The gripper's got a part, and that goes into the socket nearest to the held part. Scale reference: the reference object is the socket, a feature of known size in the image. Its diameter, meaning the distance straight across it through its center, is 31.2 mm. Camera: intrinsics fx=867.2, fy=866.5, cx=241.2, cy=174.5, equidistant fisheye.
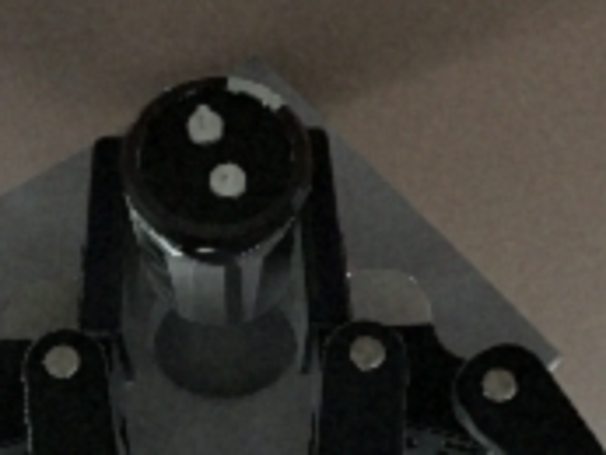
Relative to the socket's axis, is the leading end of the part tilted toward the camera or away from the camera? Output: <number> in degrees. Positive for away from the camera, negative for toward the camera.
11
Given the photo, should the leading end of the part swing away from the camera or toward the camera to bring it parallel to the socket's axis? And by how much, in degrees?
11° toward
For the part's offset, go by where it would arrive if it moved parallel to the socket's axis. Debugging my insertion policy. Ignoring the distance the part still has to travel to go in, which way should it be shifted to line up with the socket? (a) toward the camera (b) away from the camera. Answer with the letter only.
a
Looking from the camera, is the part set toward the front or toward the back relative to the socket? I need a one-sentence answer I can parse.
It is set toward the back.
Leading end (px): (220, 254)
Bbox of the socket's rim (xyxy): [147, 263, 300, 399]
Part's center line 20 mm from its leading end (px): (218, 215)
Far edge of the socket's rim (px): (221, 263)
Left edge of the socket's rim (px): (147, 331)
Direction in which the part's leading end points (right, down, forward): [-0.01, 0.44, 0.90]
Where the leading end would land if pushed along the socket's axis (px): (221, 282)
